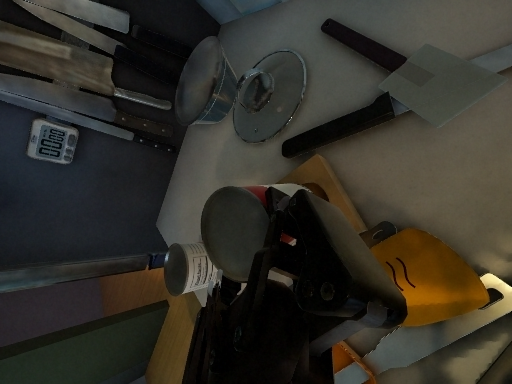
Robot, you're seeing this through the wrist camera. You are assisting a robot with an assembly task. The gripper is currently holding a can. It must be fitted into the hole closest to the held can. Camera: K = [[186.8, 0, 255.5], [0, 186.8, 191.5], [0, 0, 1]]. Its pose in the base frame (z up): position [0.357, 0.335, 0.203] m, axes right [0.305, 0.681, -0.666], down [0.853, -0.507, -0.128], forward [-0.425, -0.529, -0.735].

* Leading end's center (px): (291, 212)
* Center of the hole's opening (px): (300, 209)
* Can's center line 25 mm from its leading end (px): (282, 215)
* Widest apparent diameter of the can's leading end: 61 px
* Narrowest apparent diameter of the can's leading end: 54 px
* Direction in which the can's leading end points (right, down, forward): [0.57, -0.07, 0.82]
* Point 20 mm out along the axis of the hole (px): (292, 208)

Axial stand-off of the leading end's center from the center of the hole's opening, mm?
Can't tell exactly at this size: probably 8 to 34 mm. A closer look would settle it.
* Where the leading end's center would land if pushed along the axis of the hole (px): (296, 213)

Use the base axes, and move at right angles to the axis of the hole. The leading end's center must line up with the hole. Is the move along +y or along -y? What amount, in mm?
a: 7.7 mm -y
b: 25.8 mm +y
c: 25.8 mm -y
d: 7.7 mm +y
d

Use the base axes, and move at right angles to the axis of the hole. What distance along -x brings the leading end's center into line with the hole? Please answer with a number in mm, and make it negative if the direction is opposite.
+2.0

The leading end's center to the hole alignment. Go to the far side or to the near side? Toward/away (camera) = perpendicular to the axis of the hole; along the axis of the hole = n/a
Near side

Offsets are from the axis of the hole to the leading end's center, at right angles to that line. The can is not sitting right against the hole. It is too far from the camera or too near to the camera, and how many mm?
Too far from the camera, by 5.5 mm.

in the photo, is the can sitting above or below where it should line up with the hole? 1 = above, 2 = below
2

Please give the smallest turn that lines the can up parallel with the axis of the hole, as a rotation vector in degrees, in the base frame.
[1, -13, 0]

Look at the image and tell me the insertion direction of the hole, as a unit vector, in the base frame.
[0.00, 0.00, -1.00]

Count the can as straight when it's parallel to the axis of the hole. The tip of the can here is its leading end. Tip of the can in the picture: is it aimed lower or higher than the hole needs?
higher

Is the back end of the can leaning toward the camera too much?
Yes

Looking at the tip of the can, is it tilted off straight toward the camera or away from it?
Away

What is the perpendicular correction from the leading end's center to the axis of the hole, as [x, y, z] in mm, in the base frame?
[-2.0, 7.7, 0.0]
